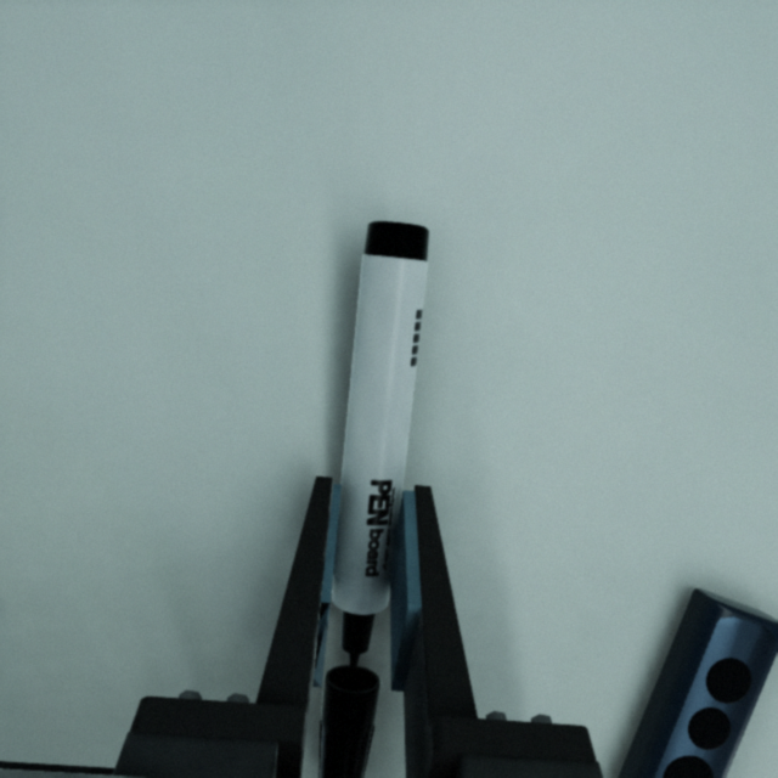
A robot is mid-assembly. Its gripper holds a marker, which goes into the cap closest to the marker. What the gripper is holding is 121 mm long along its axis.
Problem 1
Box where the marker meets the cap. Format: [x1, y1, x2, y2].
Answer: [280, 590, 430, 740]
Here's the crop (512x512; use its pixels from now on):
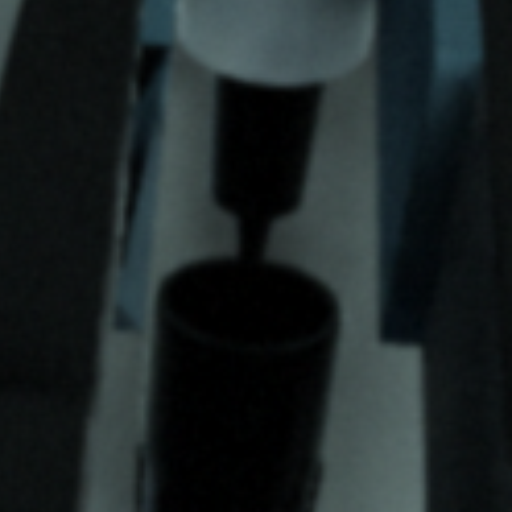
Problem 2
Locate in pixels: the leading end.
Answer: (250, 256)
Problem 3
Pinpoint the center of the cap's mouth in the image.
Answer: (248, 302)
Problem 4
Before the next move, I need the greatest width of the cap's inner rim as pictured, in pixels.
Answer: 162
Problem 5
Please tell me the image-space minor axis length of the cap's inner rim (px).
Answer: 82
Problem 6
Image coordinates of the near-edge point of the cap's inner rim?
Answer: (243, 345)
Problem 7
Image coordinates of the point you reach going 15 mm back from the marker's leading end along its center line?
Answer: (267, 90)
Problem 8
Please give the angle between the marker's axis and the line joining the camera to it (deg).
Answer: 56
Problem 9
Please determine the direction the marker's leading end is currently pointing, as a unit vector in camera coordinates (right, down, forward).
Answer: [-0.10, 0.98, 0.18]
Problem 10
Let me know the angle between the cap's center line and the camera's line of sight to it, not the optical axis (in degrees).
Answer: 63
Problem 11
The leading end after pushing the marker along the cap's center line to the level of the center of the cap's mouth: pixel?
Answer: (244, 302)
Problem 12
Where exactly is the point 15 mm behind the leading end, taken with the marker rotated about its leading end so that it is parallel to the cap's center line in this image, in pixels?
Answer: (271, 80)
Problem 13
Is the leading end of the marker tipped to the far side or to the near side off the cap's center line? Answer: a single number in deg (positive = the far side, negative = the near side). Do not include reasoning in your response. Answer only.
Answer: 7
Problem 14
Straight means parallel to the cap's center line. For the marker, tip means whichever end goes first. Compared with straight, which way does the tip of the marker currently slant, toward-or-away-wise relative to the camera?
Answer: Away from the camera
